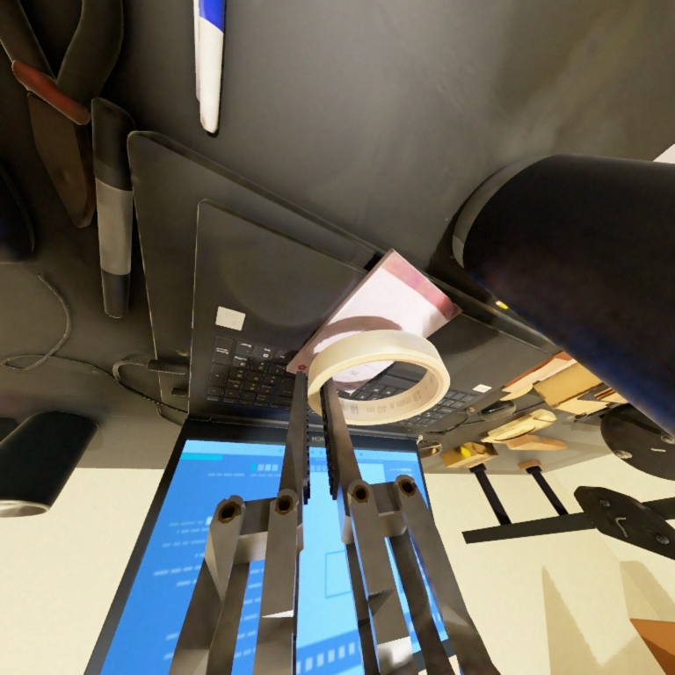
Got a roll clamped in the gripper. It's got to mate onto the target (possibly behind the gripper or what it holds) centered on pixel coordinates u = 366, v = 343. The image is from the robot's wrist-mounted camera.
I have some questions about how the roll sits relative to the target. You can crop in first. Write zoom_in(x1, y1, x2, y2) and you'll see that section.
zoom_in(260, 170, 540, 450)
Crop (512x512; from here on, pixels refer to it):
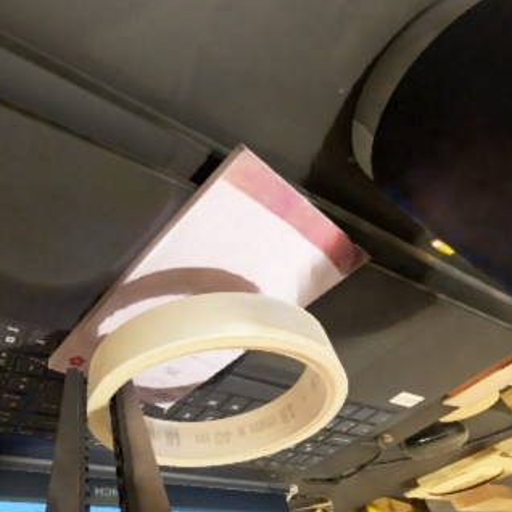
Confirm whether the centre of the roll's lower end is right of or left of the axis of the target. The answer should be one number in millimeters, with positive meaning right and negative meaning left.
-2.8
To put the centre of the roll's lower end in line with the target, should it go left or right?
right
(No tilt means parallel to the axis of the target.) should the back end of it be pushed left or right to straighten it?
right
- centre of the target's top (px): [195, 317]
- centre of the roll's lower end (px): [205, 374]
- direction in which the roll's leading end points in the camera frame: [-0.02, -0.69, 0.72]
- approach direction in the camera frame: [-0.11, -0.69, 0.72]
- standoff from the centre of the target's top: 32.4 mm
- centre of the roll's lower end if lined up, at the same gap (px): [211, 372]
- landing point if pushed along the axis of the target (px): [189, 319]
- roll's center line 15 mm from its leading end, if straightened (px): [213, 405]
